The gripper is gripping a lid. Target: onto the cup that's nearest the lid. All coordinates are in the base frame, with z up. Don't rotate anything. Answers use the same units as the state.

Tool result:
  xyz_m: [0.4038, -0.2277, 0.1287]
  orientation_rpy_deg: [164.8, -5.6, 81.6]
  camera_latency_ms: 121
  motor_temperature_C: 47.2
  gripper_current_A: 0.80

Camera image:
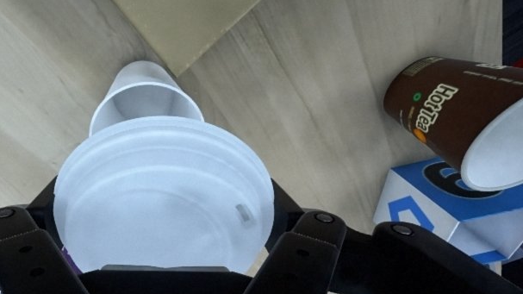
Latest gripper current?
0.80 A

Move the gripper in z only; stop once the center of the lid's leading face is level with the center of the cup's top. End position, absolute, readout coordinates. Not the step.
[0.4038, -0.2277, 0.0404]
